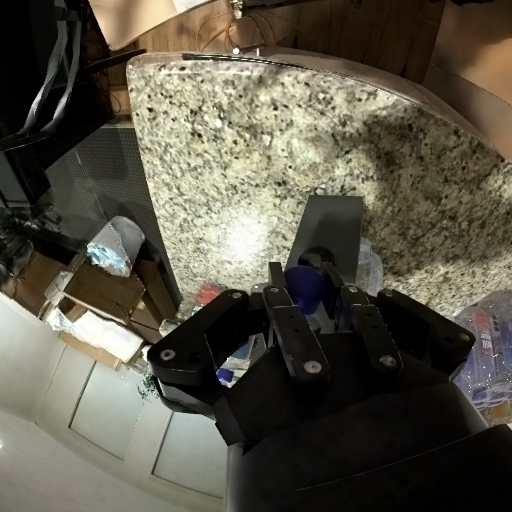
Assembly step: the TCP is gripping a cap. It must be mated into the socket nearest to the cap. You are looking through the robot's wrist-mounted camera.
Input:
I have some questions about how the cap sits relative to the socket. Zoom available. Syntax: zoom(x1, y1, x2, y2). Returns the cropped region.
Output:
zoom(240, 260, 350, 370)
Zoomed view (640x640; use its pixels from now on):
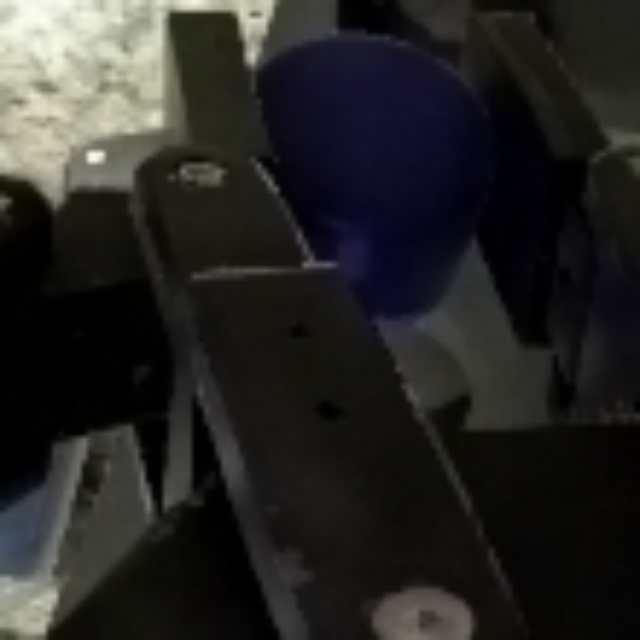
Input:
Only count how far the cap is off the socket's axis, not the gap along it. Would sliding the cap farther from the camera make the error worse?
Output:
Yes
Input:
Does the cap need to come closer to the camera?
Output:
Yes.
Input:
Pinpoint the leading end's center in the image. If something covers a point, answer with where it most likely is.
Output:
(338, 234)
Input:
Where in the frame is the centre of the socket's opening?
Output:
(341, 387)
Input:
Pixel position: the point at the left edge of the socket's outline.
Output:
(214, 422)
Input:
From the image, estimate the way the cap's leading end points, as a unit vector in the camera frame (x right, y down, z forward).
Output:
[-0.04, 0.73, 0.68]
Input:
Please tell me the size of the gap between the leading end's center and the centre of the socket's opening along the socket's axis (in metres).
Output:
0.0311 m
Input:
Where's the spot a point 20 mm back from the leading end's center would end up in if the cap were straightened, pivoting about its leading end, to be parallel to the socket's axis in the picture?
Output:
(312, 134)
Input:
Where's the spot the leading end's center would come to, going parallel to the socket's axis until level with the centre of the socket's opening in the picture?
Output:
(369, 355)
